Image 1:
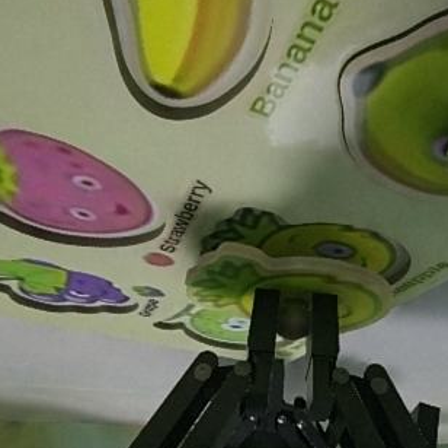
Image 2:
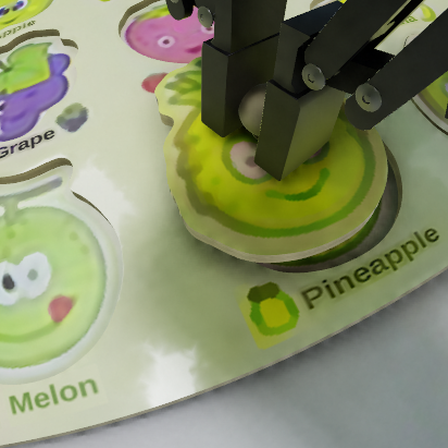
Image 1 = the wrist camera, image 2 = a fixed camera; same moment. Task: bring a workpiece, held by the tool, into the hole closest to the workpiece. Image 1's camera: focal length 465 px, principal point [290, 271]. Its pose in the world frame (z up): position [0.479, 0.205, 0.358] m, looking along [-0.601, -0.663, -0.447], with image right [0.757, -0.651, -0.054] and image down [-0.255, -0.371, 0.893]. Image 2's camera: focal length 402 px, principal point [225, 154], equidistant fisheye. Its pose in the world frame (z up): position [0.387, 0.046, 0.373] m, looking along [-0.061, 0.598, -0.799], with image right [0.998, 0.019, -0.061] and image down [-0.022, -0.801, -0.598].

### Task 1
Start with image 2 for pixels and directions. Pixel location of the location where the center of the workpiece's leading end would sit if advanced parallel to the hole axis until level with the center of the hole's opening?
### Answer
[261, 156]
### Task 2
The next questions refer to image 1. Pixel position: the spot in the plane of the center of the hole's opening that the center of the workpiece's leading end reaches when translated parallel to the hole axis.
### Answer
[291, 269]
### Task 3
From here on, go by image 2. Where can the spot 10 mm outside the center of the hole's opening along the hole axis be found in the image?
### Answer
[290, 127]
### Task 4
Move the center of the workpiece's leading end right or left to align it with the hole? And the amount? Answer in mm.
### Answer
Right, 7 mm
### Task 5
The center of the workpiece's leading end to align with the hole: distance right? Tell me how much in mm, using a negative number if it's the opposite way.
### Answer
7
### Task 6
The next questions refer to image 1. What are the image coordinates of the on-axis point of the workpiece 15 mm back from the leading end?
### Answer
[286, 335]
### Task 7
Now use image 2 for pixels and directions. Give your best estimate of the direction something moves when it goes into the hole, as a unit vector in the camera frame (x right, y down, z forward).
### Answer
[0.06, 0.60, 0.80]
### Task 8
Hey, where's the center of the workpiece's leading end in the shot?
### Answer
[261, 138]
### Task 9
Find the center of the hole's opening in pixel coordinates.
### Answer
[288, 152]
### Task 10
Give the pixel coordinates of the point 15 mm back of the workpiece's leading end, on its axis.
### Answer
[262, 93]
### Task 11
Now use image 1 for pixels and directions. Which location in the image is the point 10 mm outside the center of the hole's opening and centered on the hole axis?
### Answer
[304, 291]
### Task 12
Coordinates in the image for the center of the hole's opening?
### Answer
[305, 262]
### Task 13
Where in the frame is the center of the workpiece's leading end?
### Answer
[289, 289]
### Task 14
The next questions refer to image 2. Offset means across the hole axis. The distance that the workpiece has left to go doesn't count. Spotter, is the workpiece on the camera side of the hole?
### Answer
Yes
